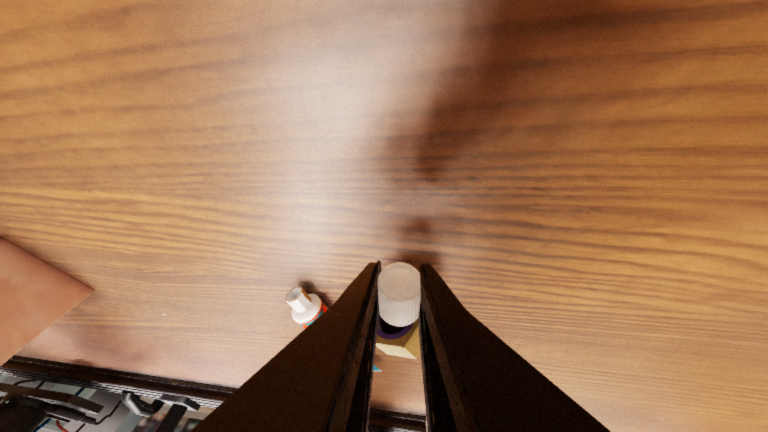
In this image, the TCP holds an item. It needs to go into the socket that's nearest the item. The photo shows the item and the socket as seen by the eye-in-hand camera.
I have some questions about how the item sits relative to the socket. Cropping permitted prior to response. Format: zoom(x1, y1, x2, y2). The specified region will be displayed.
zoom(350, 230, 500, 380)
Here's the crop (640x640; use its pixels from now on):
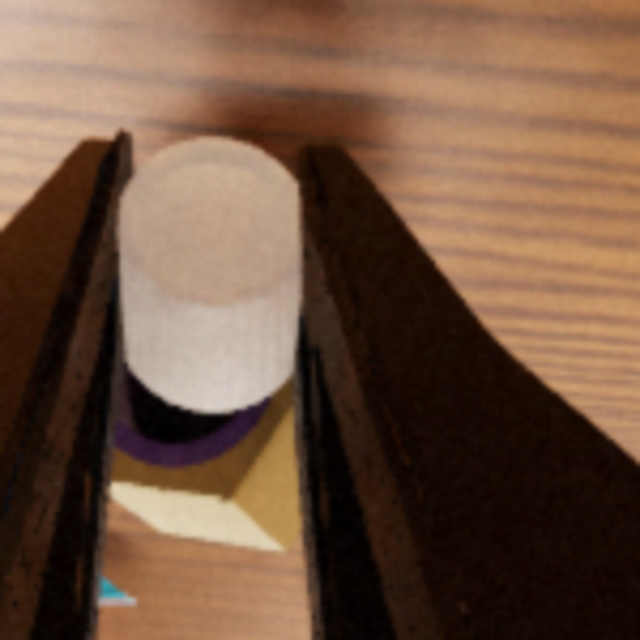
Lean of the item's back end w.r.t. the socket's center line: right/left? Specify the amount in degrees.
right, 16 degrees
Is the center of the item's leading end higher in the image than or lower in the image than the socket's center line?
lower
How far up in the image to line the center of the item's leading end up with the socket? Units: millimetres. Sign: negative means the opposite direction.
3.8
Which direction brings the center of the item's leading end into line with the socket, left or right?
left
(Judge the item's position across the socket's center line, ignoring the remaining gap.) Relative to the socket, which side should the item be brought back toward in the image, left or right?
Left
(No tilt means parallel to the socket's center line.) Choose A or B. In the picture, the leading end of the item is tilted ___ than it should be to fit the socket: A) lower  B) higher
A
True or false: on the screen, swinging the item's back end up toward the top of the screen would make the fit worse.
True
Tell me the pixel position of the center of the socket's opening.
x=178, y=353
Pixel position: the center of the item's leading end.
x=210, y=315
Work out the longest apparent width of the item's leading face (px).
195 px
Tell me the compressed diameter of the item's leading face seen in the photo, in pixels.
185 px
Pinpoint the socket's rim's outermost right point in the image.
x=259, y=345
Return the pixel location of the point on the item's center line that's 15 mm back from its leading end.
x=213, y=230
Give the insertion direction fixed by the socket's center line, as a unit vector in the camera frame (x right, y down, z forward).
[0.30, 0.63, 0.72]
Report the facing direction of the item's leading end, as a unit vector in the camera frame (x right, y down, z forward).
[0.03, 0.72, 0.69]
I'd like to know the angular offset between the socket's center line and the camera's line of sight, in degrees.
24 degrees
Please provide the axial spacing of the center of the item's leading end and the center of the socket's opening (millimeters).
20.1 mm
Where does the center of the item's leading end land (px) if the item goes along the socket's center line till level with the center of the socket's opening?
x=257, y=381
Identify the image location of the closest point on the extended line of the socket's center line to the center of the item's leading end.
x=121, y=286
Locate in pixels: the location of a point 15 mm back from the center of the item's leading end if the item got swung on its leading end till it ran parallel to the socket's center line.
x=163, y=250
